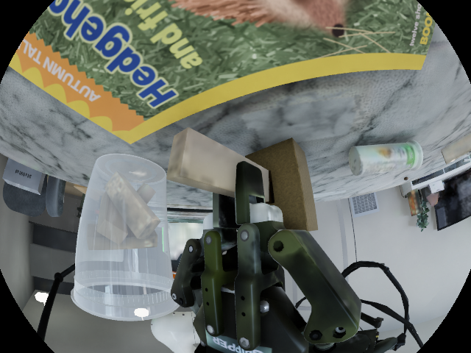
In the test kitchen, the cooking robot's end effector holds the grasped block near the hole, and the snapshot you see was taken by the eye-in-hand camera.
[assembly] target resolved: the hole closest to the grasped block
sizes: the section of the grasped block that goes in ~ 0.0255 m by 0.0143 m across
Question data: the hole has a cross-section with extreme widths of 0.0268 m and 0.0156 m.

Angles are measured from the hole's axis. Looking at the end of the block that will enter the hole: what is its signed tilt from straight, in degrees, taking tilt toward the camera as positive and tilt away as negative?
2°

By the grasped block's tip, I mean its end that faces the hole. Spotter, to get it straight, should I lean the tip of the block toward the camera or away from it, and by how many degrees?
Away from the camera, 2°

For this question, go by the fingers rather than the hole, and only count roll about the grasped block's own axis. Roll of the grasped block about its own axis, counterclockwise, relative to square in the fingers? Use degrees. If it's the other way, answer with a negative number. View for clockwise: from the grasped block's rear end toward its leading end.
-7

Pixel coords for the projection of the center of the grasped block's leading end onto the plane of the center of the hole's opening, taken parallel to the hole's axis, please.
(262, 187)

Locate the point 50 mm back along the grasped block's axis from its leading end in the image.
(213, 168)

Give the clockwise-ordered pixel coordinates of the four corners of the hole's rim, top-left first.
(254, 174), (270, 169), (274, 202), (256, 206)

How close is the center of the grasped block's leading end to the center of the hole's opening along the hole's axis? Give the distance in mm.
2 mm

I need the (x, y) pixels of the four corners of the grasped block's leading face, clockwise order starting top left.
(254, 172), (268, 169), (269, 202), (253, 203)

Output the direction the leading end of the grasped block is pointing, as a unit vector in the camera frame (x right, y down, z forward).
[0.65, 0.26, 0.72]

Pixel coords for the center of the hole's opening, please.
(263, 188)

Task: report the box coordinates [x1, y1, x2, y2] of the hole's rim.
[254, 169, 274, 206]

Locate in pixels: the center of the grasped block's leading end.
(261, 186)

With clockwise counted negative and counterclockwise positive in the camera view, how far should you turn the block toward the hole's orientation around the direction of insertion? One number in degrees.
+6°

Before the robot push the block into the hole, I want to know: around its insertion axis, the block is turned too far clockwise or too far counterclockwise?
Too far clockwise
